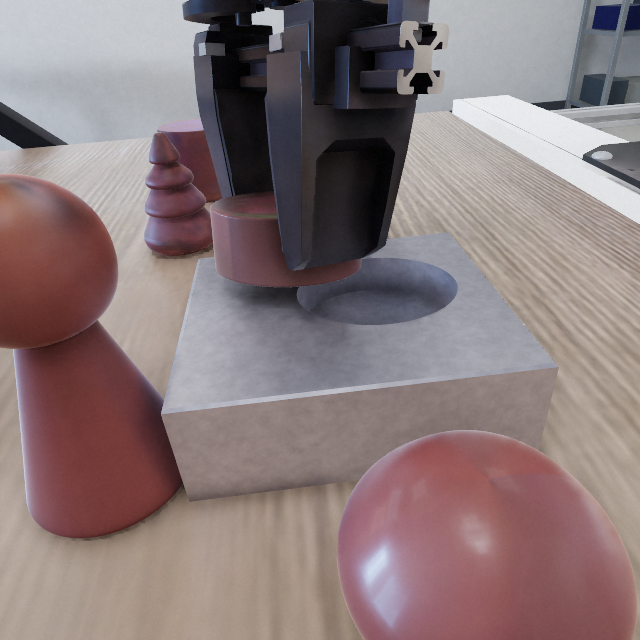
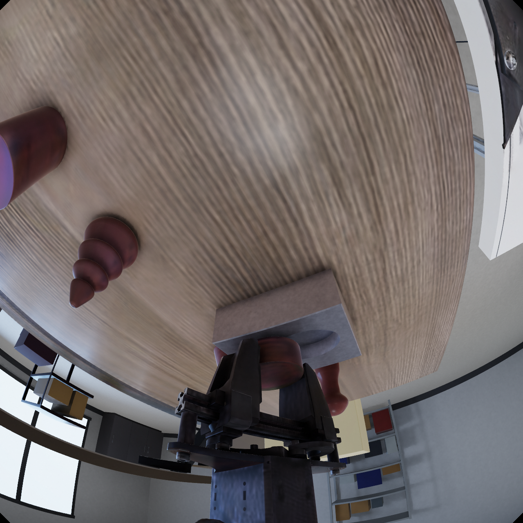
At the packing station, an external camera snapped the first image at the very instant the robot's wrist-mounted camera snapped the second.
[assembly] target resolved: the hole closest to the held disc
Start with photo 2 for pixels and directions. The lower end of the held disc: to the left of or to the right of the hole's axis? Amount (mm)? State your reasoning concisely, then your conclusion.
Leading end at [268, 353], hole at [307, 345]
Gap along the axis ≈ 3.8 mm
Pushed straight in, it lands at [268, 348]
Its miss has a component of 39.3 px left
Scale that way ≈ 1.57 px/mm
Offset = 39.3 / 1.57 = 25.0 mm
Answer: 25.0 mm left
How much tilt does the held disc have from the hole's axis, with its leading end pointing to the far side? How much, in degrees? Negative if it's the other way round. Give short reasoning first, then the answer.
If it were straight, the held disc would be seen about 62° from end-on
It's seen about 54° from end-on
Its back end leans 62 - 54 = 8° to the near side, so its leading end points to the far side
Answer: 8
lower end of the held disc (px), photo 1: [289, 267]
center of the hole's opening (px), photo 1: [376, 287]
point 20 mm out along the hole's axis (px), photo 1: [375, 217]
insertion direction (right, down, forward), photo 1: [0.07, 0.84, 0.54]
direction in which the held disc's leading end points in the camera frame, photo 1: [0.01, 0.90, 0.43]
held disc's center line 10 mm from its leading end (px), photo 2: [268, 366]
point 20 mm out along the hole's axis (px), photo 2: [310, 374]
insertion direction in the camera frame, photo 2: [-0.01, -0.65, 0.76]
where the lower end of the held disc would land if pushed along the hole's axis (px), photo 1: [290, 278]
